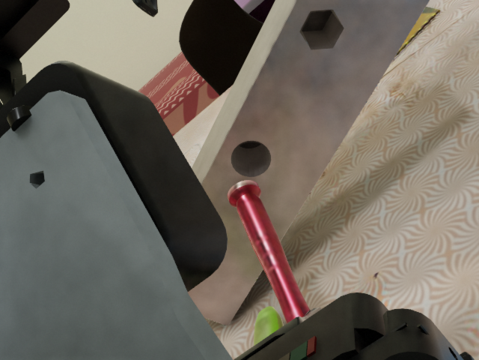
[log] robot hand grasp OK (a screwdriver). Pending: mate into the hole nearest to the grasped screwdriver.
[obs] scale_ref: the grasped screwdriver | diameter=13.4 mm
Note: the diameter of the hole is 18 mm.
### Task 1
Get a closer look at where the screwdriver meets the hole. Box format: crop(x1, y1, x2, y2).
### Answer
crop(160, 80, 360, 280)
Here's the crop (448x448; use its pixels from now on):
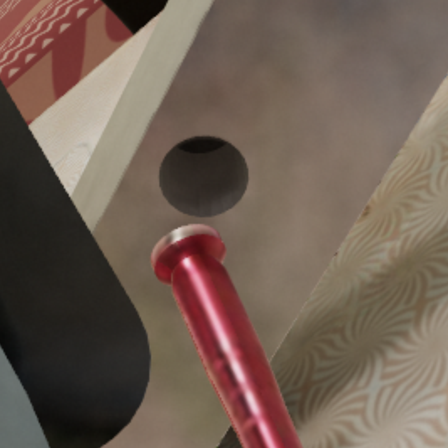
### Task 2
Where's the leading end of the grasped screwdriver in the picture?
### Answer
(184, 247)
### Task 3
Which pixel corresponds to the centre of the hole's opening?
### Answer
(203, 177)
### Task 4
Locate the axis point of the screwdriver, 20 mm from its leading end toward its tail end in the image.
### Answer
(221, 330)
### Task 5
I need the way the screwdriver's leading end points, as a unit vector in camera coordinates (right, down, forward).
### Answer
[-0.31, -0.70, 0.65]
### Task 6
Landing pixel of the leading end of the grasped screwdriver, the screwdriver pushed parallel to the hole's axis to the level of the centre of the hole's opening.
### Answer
(181, 174)
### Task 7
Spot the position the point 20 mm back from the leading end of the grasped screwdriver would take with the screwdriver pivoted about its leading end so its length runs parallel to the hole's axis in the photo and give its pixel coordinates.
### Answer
(186, 305)
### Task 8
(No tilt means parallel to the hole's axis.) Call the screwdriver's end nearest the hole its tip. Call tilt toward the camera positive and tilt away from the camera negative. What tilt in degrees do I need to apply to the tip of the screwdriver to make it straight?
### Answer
-20°
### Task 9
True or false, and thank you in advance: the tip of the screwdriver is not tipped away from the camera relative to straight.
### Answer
True
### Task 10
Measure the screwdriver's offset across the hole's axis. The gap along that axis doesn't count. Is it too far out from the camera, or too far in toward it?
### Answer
Too far in toward the camera, 0.8 mm.
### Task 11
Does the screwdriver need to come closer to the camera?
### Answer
No.
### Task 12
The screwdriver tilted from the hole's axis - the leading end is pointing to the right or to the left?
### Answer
left
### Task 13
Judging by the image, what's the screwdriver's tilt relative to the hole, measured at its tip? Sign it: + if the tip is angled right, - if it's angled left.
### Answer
-16°
